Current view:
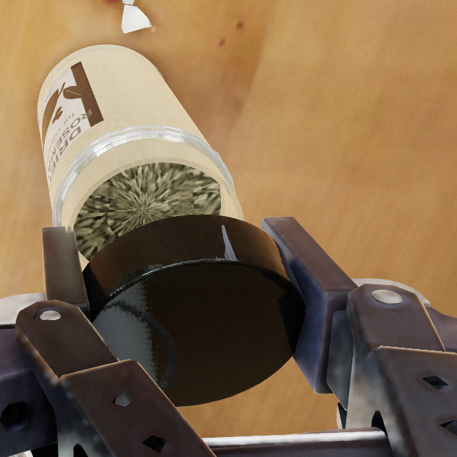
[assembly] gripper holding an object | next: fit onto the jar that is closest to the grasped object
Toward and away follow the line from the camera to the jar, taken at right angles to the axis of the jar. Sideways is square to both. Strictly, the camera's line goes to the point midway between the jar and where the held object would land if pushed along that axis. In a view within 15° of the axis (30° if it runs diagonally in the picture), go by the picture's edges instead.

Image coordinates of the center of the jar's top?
(155, 239)

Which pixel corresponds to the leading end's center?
(180, 293)

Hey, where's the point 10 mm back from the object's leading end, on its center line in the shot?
(191, 331)

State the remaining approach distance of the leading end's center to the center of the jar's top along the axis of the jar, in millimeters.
12 mm

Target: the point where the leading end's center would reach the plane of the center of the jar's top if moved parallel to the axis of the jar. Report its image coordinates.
(168, 263)

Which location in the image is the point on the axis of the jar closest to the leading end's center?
(166, 268)

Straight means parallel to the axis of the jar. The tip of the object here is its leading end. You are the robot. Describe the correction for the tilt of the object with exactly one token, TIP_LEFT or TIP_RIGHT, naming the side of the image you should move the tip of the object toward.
TIP_LEFT

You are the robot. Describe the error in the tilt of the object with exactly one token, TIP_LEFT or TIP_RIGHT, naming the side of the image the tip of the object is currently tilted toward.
TIP_RIGHT

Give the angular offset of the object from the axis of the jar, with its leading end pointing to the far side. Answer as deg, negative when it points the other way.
-14

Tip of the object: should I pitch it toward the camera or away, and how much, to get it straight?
Away, 14°

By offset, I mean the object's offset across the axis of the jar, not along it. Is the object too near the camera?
No

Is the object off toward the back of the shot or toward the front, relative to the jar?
Toward the back
